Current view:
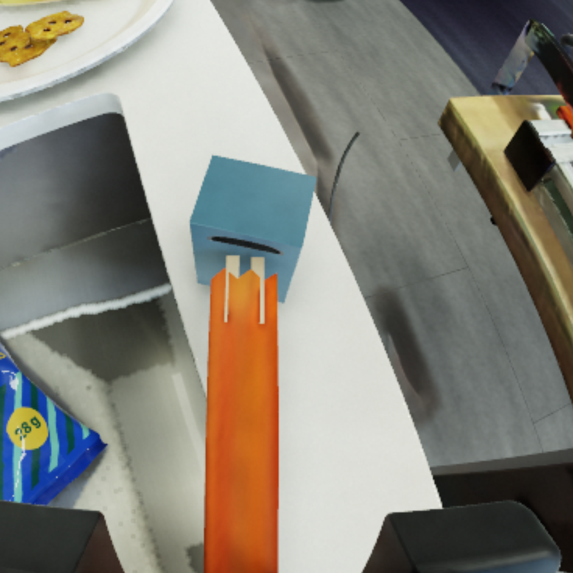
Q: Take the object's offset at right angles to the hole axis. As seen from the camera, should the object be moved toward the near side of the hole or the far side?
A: near
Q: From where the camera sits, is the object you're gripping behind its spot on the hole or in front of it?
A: Behind
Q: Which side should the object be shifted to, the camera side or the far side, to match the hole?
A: The camera side, 8.6 mm.
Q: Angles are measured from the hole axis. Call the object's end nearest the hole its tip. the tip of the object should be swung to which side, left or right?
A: right
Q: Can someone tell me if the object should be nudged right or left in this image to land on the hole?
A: It should be nudged left.
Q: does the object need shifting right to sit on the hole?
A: no
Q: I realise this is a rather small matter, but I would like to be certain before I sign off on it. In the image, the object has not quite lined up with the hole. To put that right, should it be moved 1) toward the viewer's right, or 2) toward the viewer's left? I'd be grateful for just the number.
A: 2
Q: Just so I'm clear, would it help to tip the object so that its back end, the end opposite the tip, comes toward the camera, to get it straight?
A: No
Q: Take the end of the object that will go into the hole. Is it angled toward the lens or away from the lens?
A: Away from the lens
